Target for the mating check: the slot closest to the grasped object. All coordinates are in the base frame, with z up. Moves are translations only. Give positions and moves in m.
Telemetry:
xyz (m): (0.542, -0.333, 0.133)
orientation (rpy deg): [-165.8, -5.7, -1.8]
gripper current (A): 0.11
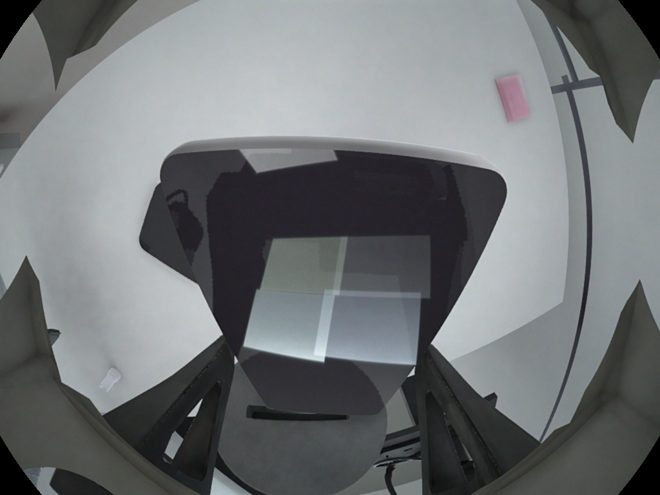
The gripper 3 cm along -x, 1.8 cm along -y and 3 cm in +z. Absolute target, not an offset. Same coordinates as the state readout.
(0.512, -0.351, 0.163)
